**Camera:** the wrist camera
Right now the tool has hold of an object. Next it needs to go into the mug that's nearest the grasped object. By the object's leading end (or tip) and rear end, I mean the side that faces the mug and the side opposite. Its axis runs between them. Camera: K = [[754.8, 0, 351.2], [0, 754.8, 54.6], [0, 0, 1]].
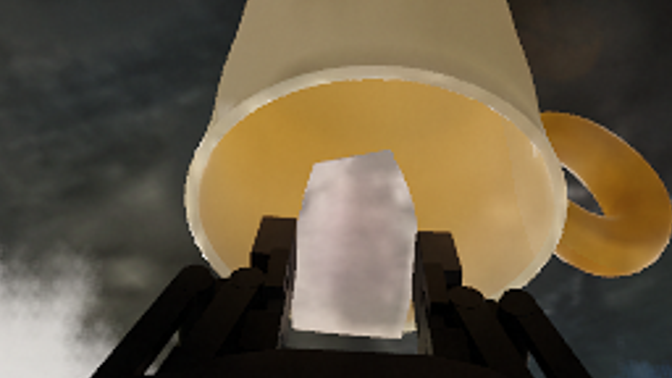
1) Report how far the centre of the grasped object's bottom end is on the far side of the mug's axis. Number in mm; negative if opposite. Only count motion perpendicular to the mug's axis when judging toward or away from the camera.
-1
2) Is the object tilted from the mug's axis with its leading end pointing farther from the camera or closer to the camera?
farther
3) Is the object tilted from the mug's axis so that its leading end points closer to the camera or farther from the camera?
farther
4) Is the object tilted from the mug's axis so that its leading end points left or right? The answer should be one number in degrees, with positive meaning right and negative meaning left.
0
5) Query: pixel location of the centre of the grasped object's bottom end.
(358, 229)
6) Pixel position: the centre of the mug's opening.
(374, 221)
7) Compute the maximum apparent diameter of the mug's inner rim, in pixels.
357
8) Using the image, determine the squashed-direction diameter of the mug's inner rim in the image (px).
247
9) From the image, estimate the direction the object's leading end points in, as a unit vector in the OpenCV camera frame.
[0.03, -0.48, 0.87]
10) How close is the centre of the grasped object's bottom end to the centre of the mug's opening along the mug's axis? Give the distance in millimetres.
4 mm
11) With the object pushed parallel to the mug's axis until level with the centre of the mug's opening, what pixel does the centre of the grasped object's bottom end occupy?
(359, 216)
